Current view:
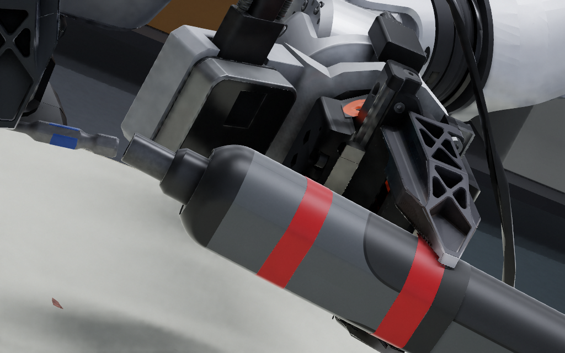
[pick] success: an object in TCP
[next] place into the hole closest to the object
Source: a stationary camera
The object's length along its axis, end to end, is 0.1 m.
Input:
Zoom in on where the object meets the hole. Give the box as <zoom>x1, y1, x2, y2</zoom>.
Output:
<zoom>0, 90, 150, 240</zoom>
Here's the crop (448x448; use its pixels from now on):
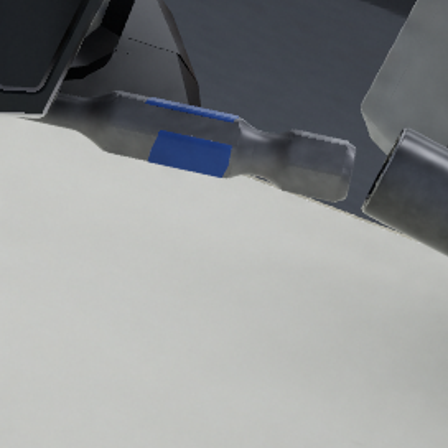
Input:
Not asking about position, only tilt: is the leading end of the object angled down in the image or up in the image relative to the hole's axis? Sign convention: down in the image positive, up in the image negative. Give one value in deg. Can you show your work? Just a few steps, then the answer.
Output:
Leading end at (351, 173)
20 mm back along its center line: (164, 133)
If it were straight, that would be at (181, 85)
The difference has a component of 49.8 px down in the image
At about 9.54 px/mm, that's 49.8 / 9.54 = 5.2 mm
Its rear end leans asin(5.2 / 20) = 15° that way, so its leading end points up in the image
Final answer: -15
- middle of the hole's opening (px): (382, 168)
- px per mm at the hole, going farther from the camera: 0.3
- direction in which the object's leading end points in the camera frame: [0.97, 0.21, 0.10]
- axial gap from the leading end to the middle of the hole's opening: 2.9 mm
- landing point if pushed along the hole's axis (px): (376, 186)
